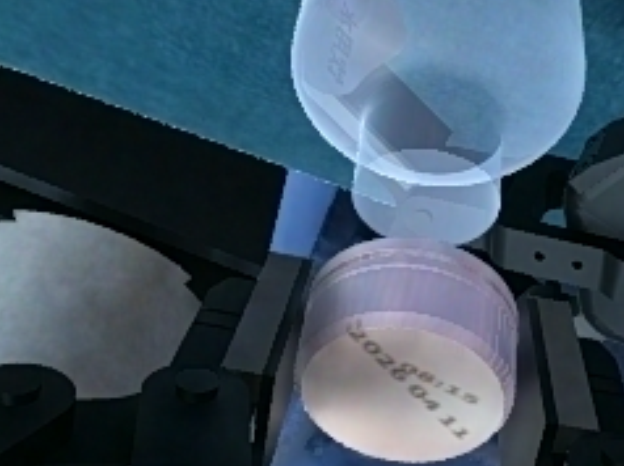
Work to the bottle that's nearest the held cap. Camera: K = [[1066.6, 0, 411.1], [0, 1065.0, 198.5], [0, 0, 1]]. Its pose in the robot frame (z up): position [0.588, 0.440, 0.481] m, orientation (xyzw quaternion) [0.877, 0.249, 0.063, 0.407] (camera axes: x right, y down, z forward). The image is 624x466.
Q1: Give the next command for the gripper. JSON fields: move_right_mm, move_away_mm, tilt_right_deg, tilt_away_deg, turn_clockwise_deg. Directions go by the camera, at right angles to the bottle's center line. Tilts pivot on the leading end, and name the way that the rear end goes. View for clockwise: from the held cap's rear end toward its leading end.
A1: {"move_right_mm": 0.1, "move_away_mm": -1.7, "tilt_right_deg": 1, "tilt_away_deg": 9, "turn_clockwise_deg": 0}

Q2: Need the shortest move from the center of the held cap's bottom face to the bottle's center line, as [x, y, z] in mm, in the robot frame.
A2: [-0.6, 1.6, 0.0]

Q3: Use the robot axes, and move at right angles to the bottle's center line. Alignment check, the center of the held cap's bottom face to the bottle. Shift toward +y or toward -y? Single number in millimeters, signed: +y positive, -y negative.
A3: 1.6

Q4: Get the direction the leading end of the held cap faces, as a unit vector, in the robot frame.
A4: [0.08, -0.13, -0.99]

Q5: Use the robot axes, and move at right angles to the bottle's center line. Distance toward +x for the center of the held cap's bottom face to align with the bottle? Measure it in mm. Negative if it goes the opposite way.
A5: -0.6

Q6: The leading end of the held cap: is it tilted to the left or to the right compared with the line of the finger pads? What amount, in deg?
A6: 0°
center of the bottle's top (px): (425, 201)
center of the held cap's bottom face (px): (411, 315)
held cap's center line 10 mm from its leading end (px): (405, 363)
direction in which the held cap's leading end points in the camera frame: [0.10, -0.63, 0.77]
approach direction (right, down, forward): [0.09, -0.74, 0.66]
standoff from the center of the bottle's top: 22.5 mm
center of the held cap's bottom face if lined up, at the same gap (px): (413, 309)
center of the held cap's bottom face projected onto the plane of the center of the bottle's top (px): (424, 207)
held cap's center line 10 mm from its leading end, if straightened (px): (405, 369)
